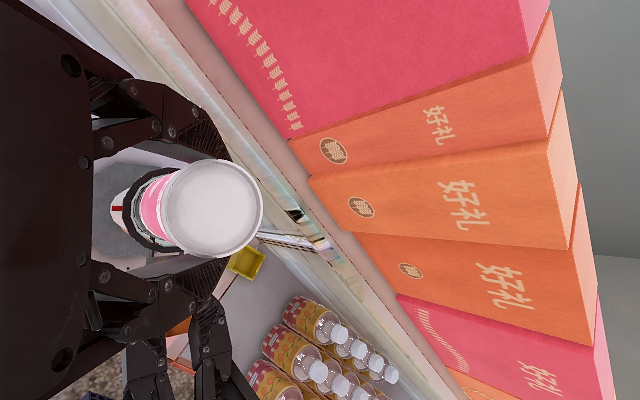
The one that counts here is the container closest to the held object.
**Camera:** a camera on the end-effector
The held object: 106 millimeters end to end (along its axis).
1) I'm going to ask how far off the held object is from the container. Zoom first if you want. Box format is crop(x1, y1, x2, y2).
crop(100, 100, 280, 280)
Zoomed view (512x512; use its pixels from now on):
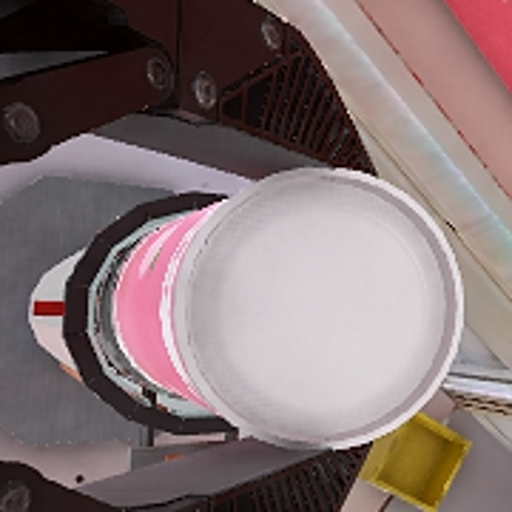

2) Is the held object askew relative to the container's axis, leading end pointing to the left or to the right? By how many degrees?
1° right

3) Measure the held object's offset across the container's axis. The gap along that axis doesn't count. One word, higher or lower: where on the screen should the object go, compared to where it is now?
lower

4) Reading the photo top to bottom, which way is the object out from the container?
Toward the top

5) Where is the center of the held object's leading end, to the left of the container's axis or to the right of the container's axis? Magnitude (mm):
2.8 mm right

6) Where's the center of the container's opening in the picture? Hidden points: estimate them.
(212, 313)

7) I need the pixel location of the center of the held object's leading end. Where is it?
(223, 305)

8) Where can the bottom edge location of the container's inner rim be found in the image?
(211, 416)

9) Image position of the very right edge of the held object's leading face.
(319, 305)

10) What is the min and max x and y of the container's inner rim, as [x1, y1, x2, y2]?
[90, 211, 316, 414]

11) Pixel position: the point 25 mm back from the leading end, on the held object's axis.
(242, 306)

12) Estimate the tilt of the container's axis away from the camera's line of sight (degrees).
12

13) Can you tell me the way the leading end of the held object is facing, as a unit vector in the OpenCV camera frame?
[-0.63, 0.02, 0.77]

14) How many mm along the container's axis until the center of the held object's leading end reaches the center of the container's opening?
Hard to tell from nearly end-on: about 0 to 26 mm. A look from the side would help.

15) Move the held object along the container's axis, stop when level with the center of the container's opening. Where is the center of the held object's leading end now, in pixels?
(222, 305)

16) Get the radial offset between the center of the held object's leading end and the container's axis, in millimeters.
3.8
